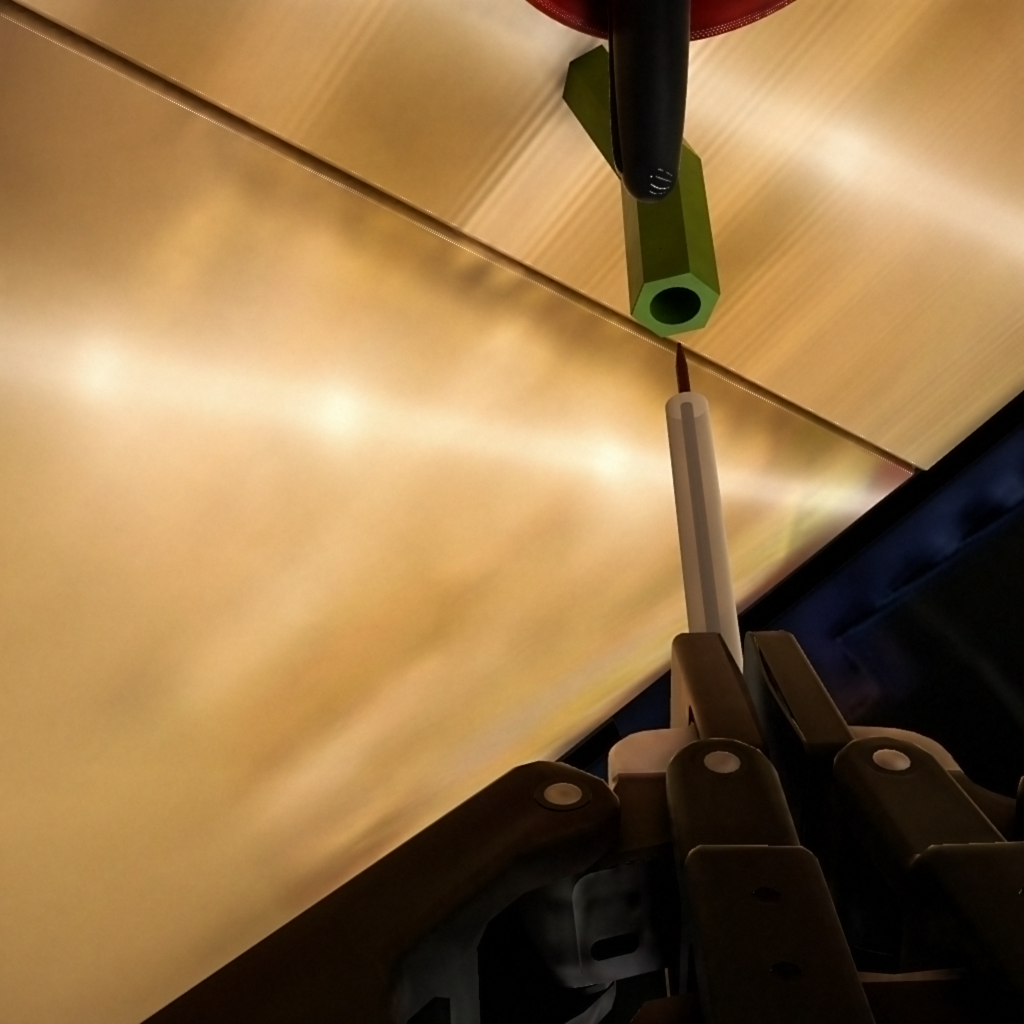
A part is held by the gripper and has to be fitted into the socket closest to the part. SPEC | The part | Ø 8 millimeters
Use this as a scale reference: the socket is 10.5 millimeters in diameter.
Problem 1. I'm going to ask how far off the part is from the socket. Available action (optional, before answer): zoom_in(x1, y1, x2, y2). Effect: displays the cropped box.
zoom_in(560, 220, 820, 480)
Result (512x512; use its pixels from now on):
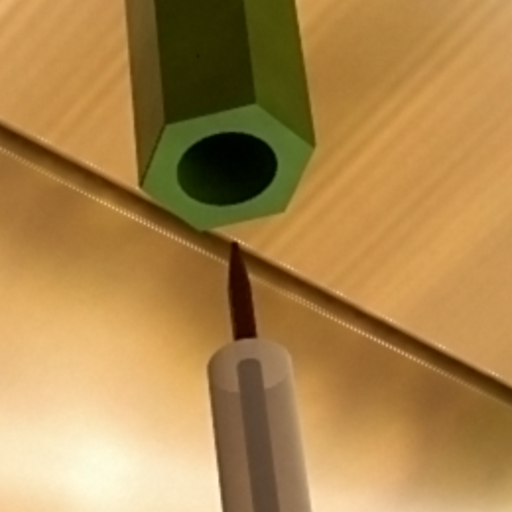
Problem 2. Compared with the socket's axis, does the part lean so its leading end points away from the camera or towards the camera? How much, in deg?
1° towards
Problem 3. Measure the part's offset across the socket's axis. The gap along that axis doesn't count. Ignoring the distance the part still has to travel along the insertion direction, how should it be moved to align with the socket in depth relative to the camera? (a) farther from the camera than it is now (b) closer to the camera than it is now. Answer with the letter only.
a
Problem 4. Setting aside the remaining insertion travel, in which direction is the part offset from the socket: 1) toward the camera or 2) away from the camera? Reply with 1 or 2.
1
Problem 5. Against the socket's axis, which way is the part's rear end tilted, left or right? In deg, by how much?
0°
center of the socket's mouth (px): [226, 169]
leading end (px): [234, 244]
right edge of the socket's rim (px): [277, 162]
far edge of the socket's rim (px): [230, 205]
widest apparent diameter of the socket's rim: 101 px
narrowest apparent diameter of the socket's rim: 73 px
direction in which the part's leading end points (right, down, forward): [0.00, -0.82, 0.58]
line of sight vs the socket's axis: 44°
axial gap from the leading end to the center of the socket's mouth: 14.1 mm
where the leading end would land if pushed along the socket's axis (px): [223, 146]
